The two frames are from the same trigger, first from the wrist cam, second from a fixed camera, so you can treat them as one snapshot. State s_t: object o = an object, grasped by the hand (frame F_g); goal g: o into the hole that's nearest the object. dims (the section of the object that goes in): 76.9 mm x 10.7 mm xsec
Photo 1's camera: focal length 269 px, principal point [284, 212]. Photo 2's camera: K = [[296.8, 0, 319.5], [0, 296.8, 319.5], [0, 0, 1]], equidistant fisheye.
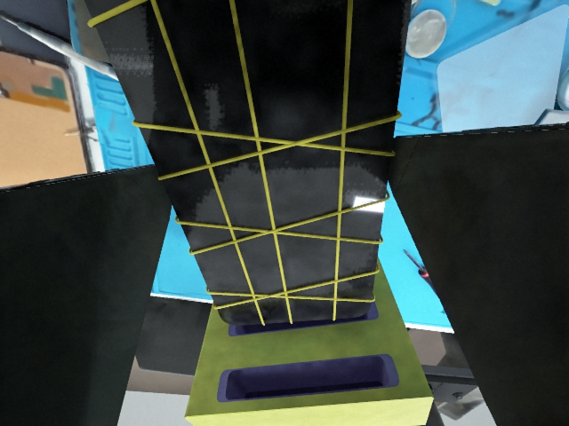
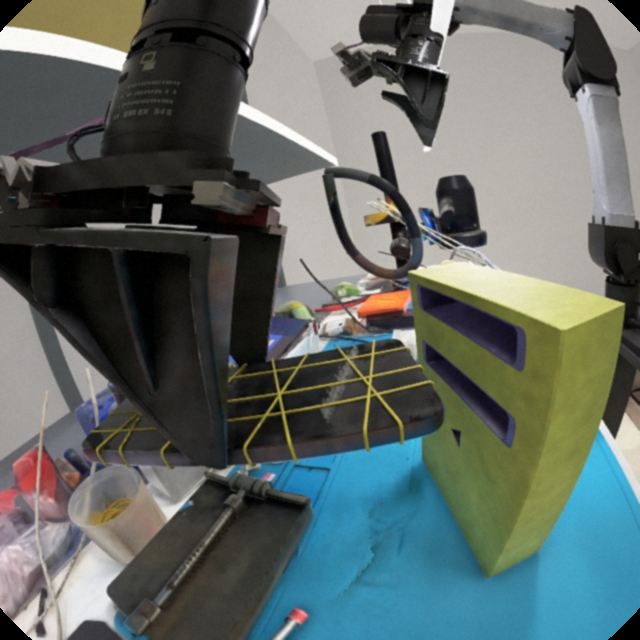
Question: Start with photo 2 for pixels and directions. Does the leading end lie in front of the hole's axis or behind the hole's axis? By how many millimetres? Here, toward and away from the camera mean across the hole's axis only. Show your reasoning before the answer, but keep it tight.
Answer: Photo 2: leading end at [422, 372], hole at [459, 383]
Photo 1: leading end at [295, 316], hole at [300, 316]
Let g be the gap along the axis, d the offset away from photo 2's camera, and s the offset downward in photo 2
s ≈ -9.7 mm
In photo 2 it looks 14.2 mm out along the axis: 0.91 g + 0.42 d + 0.02 s = 14.2
In photo 1 it looks -2.2 mm across the axis (right is positive): 0.93 d - 0.36 s = -2.2
Solving: g = 18.6 mm, d = -6.1 mm
So: In front, 6.1 mm

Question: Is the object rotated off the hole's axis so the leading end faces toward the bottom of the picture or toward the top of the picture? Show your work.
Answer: Leading end at [422, 372]
50 mm back along its center line: [310, 394]
If it were straight, that would be at [310, 400]
The difference has a component of 5.6 px toward the top of the picture
At about 2.3 px/mm, that's 5.6 / 2.3 = 2.4 mm
Its back end leans asin(2.4 / 50) = 3° that way, so its leading end points toward the bottom of the picture
So: Down

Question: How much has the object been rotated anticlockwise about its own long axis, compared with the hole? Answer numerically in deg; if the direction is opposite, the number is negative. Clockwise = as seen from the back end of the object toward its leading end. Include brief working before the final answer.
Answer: Across its leading end, its midline runs from [421, 362] to [423, 381]
Matched to the hole, that would run from [421, 362] to [423, 381]
So it's rolled about 0°
So: 0

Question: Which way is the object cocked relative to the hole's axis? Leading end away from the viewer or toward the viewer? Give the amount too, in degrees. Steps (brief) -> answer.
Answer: If it were straight, the object would be seen about 71° from end-on
It's seen about 76° from end-on
Its back end leans 76 - 71 = 5° away from the viewer, so its leading end points toward the viewer
So: Toward, 5°

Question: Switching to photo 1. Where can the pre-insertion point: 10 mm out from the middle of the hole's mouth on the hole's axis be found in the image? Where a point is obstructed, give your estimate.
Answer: [297, 306]

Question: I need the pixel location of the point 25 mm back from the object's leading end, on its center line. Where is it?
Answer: [291, 285]

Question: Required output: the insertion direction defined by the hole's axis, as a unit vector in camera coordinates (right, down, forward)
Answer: [0.20, 0.79, 0.58]

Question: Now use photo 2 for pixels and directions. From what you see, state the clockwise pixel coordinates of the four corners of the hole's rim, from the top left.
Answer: [425, 341], [510, 415], [505, 443], [426, 362]

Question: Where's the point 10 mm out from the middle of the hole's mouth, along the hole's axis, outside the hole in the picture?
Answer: [440, 388]

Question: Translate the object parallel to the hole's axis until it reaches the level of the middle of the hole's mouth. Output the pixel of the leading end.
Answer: [458, 361]

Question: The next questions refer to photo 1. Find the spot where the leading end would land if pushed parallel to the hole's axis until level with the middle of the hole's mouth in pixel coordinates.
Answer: [301, 335]
